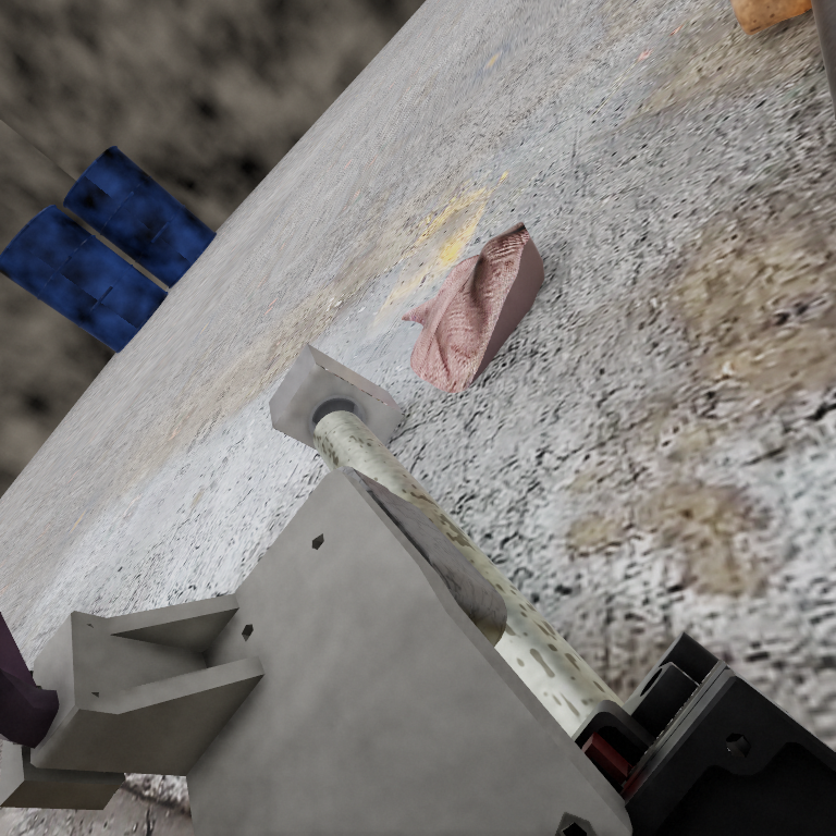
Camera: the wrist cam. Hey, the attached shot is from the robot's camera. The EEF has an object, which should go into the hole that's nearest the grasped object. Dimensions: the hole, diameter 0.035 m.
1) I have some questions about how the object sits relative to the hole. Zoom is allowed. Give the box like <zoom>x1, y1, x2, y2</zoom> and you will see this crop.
<zoom>260, 340, 410, 490</zoom>
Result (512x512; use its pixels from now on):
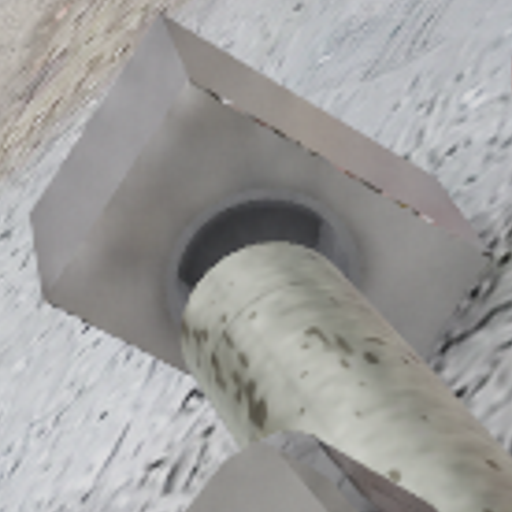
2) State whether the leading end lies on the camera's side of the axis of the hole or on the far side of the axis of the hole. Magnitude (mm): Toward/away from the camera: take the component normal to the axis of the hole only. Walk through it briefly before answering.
Leading end at [268, 326], hole at [264, 280]
Gap along the axis ≈ 25.4 mm
Pushed straight in, it lands at [247, 275]
Its miss has a component of 10.6 px towards the camera
Scale that way ≈ 4.53 px/mm
Offset = 10.6 / 4.53 = 2.3 mm
Answer: Camera's side, 2.3 mm
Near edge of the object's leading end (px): [237, 250]
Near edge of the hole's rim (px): [233, 205]
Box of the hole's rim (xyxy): [177, 199, 349, 359]
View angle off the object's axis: 27°
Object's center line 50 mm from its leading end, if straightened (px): [318, 448]
